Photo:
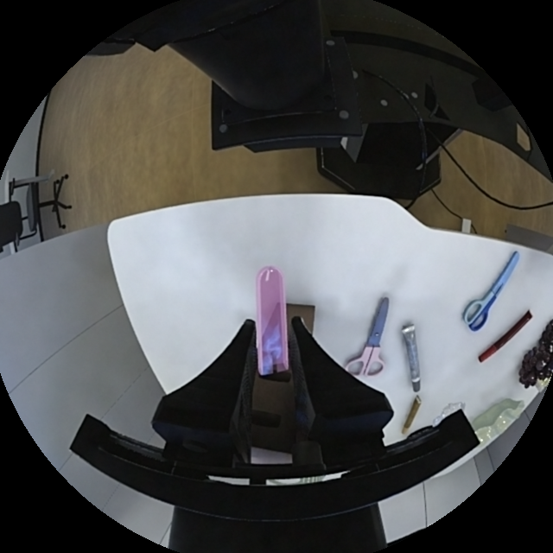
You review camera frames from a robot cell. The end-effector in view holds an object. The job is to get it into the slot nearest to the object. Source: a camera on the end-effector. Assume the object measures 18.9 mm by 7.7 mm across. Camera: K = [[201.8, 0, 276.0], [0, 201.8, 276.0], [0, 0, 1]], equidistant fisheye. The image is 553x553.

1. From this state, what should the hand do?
Twist the object 28° clockwise, as seen from its back end. Move the object 0.8 mm right and 1.7 mm closer to the camera. Then slide it straight in.
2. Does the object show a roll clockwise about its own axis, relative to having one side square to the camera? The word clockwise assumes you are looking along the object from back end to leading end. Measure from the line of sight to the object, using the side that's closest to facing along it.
No
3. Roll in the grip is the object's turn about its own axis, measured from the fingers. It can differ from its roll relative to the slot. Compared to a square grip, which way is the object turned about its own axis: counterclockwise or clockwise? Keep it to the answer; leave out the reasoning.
Counterclockwise
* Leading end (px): (273, 368)
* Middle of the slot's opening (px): (274, 375)
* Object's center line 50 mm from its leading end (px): (271, 300)
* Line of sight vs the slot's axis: 41°
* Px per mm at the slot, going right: 1.5
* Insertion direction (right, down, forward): [0.01, 0.93, 0.36]
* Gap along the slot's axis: 5.0 mm
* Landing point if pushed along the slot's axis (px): (273, 373)
